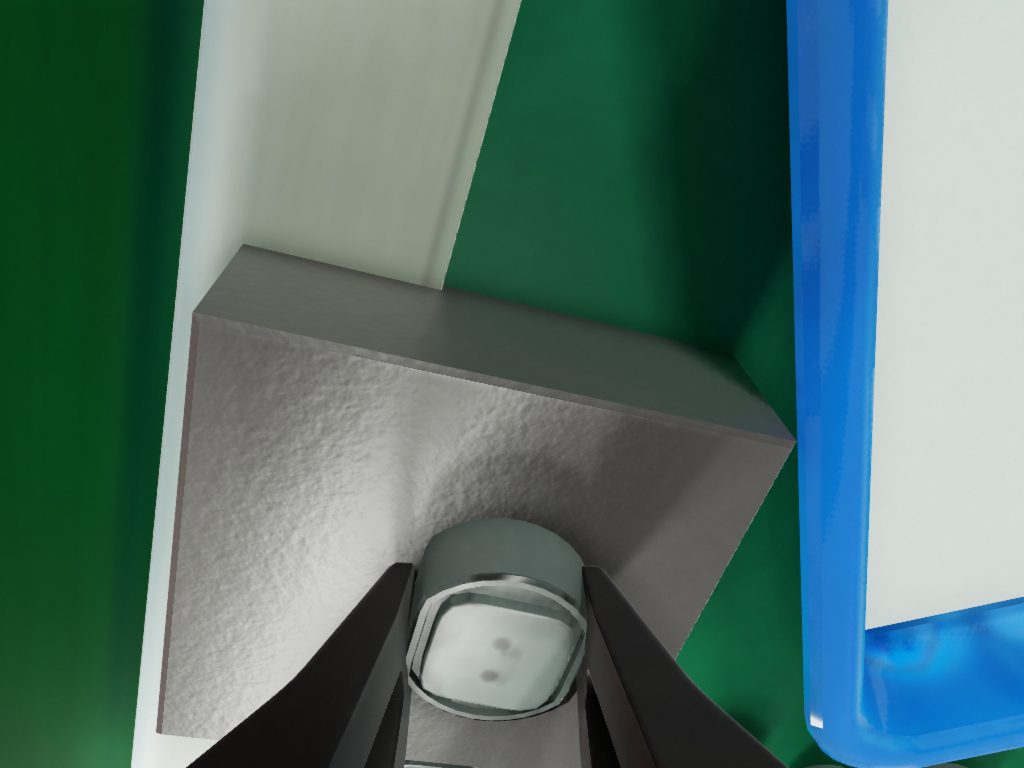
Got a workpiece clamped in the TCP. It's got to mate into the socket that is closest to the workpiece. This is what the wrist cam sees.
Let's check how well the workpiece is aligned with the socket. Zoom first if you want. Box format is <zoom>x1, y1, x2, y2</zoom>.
<zoom>320, 298, 790, 768</zoom>
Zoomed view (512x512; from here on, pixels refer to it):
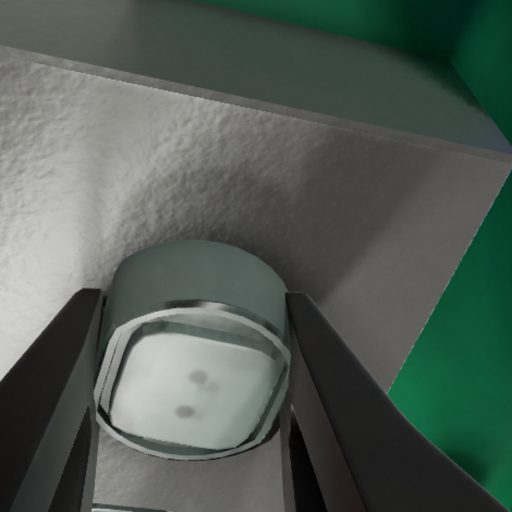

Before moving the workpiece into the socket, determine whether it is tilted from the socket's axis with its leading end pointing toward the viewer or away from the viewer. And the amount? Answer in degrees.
away, 1.1°

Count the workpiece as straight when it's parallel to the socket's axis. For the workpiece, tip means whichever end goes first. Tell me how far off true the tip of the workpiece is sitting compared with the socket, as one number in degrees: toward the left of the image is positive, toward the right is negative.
-3.7°

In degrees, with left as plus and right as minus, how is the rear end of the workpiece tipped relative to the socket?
+3.7°

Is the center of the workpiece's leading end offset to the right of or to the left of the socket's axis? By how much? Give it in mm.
left, 0.4 mm

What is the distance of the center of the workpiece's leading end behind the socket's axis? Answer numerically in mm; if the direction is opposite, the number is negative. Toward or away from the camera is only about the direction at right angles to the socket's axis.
-16.3

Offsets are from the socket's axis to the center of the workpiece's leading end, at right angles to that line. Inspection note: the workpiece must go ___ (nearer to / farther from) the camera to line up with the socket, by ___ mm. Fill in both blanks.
Farther from, 16.3 mm

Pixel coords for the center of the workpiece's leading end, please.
(192, 314)

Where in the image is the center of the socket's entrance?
(201, 390)

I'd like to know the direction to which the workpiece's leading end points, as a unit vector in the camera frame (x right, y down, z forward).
[-0.01, -0.48, 0.88]

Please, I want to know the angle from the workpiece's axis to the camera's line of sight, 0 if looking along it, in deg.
43.9°

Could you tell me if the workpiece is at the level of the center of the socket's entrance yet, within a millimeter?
yes

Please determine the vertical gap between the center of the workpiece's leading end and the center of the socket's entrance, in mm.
0.7 mm

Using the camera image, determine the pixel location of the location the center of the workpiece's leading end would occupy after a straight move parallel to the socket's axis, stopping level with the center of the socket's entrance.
(191, 310)

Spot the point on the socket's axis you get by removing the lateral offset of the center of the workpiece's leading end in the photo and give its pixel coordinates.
(201, 394)
